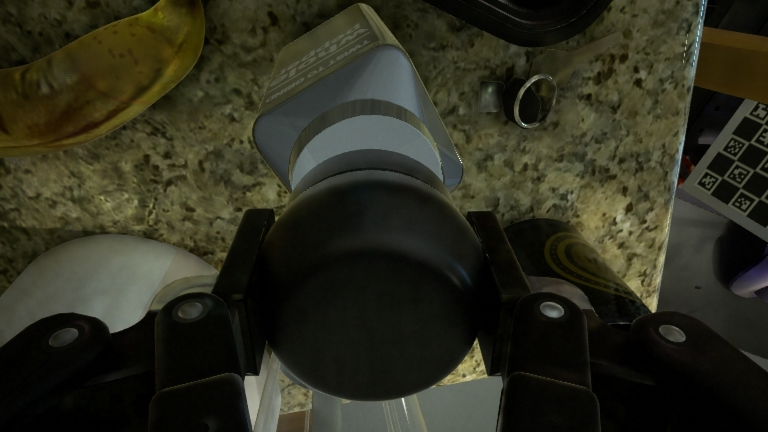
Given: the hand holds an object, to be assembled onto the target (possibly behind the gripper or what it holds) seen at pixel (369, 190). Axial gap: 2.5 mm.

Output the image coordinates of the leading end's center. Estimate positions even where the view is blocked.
[370, 228]
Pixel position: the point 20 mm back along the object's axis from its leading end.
[371, 269]
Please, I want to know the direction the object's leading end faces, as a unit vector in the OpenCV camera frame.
[-0.04, -0.48, 0.88]
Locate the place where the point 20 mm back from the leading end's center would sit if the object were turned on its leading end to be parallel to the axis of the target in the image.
[378, 268]
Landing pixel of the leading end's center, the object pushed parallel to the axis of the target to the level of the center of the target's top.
[369, 223]
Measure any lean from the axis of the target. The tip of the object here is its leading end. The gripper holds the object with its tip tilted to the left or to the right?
The tip is tilted to the right.
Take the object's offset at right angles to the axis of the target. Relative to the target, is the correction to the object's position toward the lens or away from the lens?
Toward the lens
